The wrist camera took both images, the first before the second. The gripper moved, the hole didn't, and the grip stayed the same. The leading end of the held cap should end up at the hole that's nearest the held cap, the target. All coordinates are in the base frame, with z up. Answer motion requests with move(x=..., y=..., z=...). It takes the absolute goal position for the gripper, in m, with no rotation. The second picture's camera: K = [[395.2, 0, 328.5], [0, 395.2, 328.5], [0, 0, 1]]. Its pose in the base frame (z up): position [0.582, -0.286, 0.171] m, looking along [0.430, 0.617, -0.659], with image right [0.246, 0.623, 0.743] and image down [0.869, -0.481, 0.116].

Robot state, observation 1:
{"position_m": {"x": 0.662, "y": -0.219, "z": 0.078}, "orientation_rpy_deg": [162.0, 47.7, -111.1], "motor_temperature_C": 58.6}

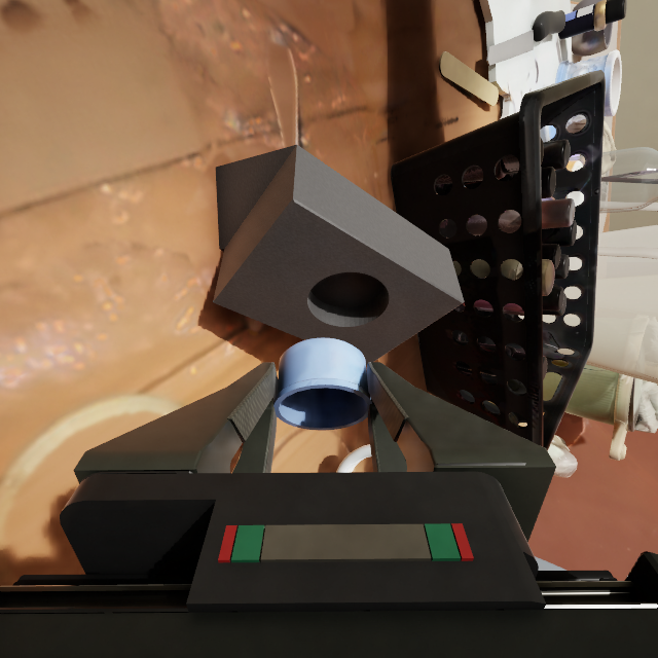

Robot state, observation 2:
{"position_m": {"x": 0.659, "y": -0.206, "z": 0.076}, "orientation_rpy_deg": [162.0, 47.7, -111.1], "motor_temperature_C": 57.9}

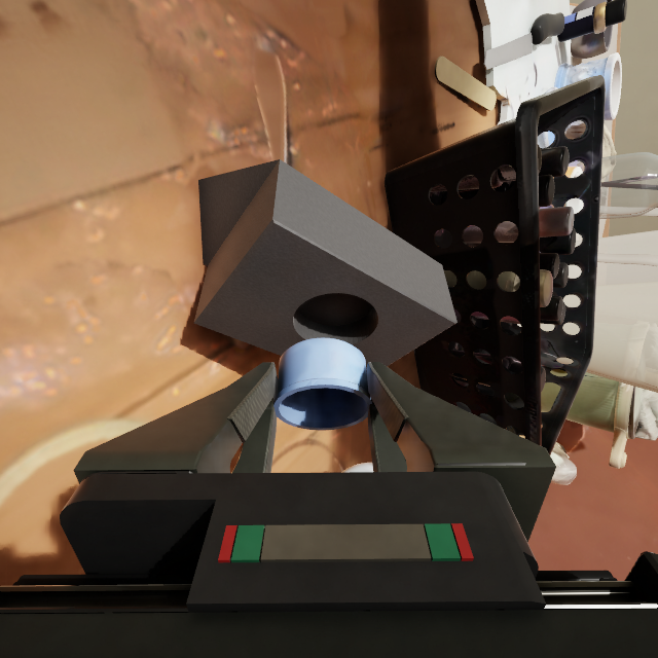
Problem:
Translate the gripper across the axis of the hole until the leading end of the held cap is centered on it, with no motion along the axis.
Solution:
move(x=0.663, y=-0.202, z=0.078)

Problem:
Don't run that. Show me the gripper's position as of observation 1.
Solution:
{"x": 0.662, "y": -0.219, "z": 0.078}

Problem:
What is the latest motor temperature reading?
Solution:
57.9 C

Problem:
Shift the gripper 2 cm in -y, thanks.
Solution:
move(x=0.659, y=-0.226, z=0.076)
